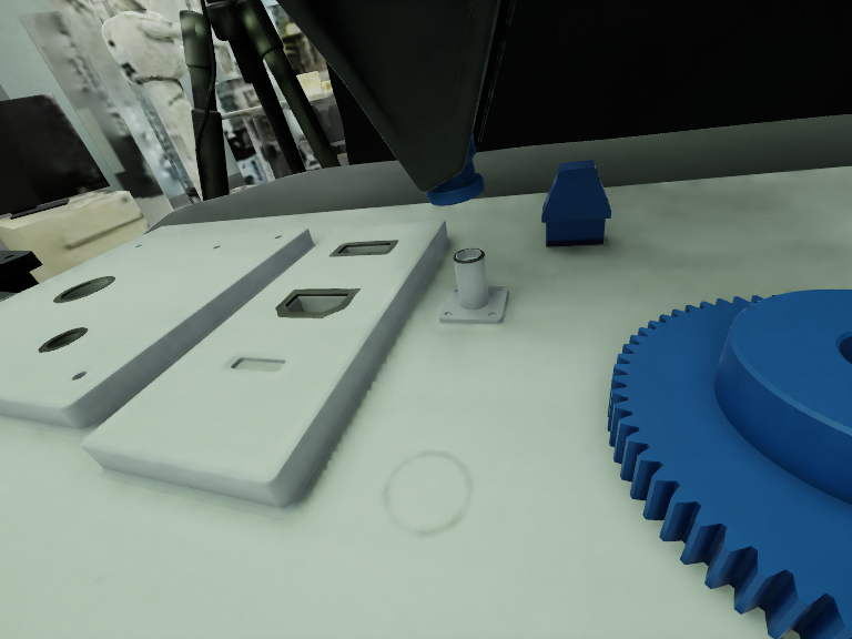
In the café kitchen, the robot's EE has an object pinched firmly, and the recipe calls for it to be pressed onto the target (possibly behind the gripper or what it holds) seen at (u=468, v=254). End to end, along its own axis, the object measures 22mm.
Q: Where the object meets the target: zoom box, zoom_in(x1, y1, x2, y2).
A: zoom_in(420, 150, 540, 270)
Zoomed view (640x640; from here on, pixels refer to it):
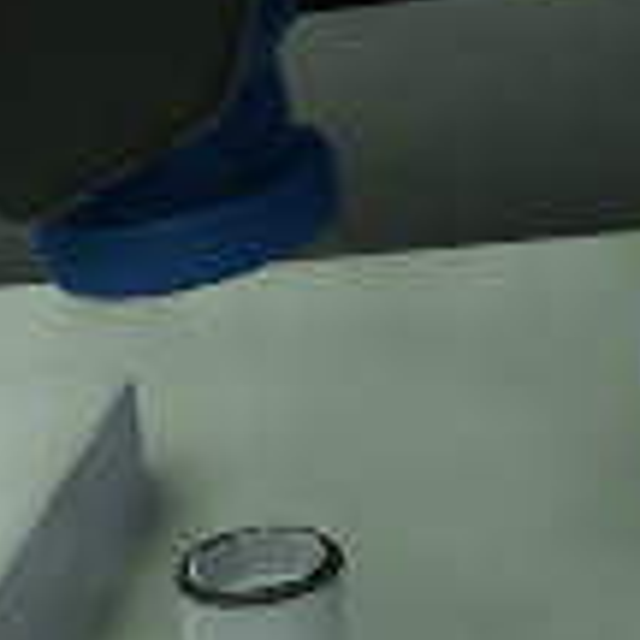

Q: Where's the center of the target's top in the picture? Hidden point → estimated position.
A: (257, 559)

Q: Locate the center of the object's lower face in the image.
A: (192, 244)

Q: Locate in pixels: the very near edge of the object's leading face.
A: (197, 292)

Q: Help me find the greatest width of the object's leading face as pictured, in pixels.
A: 308

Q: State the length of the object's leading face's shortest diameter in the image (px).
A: 90

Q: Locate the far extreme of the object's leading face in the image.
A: (187, 202)

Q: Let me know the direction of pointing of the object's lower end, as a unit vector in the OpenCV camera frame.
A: [0.25, 0.81, 0.54]

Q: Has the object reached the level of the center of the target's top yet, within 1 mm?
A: no

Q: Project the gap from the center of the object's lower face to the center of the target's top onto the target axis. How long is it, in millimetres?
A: 14.4 mm

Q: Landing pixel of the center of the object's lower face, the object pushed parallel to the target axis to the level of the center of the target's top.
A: (228, 519)

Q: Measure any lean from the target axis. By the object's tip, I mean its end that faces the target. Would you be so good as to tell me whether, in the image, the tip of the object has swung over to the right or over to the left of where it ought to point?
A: It has swung 4° over to the right.

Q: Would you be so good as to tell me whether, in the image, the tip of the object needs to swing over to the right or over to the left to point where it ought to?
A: It needs to swing 4° over to the left.

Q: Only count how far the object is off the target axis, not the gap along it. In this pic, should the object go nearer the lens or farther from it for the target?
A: Nearer

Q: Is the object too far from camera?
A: Yes
